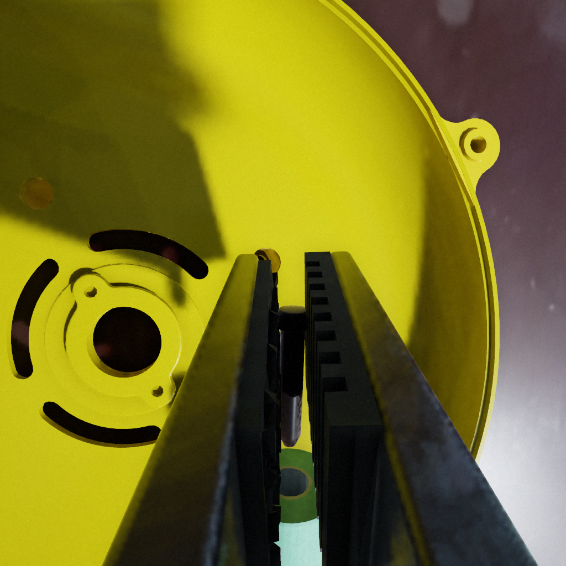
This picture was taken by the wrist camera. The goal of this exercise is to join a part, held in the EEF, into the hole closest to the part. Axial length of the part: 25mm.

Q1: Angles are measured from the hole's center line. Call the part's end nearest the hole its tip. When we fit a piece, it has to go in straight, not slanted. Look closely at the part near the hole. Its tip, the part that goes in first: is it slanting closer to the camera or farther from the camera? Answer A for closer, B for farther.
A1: A
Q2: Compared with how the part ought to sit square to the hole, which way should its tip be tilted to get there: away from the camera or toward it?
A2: Away from the camera
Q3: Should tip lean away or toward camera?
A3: away
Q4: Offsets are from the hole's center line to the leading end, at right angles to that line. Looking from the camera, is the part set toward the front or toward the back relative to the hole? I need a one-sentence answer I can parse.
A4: It is set toward the front.
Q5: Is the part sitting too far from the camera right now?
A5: No
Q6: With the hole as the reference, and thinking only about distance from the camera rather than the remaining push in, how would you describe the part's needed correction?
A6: Further from the camera
